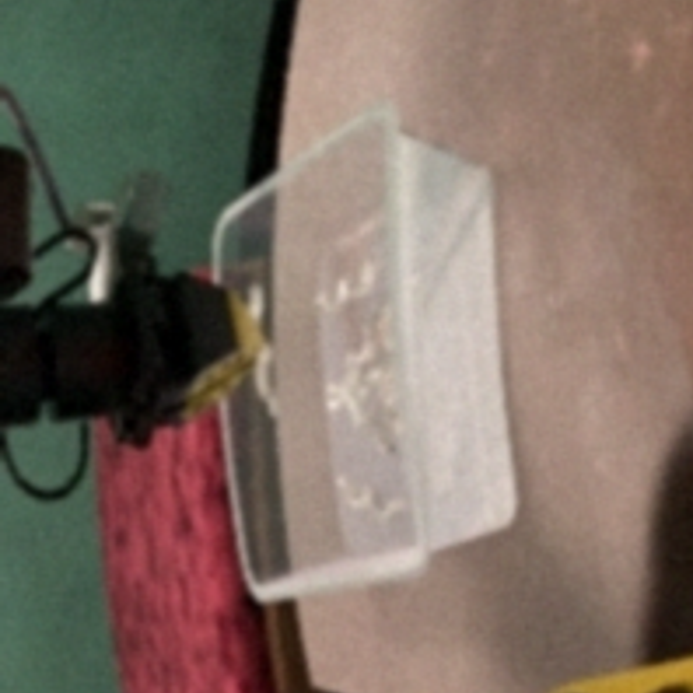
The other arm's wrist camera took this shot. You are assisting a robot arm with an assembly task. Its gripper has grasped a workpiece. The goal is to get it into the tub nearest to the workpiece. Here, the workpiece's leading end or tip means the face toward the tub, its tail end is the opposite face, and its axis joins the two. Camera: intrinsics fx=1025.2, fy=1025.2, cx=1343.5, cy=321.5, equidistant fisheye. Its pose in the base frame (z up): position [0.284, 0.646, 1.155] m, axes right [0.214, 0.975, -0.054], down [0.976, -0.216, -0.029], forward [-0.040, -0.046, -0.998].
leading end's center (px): (267, 354)
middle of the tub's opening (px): (296, 370)
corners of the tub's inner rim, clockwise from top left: (217, 227), (386, 105), (427, 558), (253, 589)
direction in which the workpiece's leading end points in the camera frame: [0.10, -0.02, 0.99]
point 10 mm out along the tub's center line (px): (282, 370)
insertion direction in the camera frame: [0.05, 0.03, 1.00]

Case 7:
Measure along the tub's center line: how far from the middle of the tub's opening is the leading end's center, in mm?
Can't tell exactly at this size: roughly 0 to 56 mm. A closer look would settle it.
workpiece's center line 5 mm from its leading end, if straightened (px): (261, 354)
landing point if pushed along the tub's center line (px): (269, 354)

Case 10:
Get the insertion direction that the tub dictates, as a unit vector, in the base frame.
[0.00, 0.00, -1.00]

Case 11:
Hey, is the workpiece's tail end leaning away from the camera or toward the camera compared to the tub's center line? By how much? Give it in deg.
away, 3°

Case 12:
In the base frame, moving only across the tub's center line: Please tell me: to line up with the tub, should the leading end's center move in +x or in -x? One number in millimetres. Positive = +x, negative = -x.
15.9

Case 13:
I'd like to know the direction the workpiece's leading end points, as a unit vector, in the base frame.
[-0.03, 0.06, -1.00]

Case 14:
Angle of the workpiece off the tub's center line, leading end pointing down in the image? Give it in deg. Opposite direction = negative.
-2

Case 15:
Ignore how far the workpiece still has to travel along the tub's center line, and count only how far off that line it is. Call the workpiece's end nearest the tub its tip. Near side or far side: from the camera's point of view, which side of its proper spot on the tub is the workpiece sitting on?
Far side
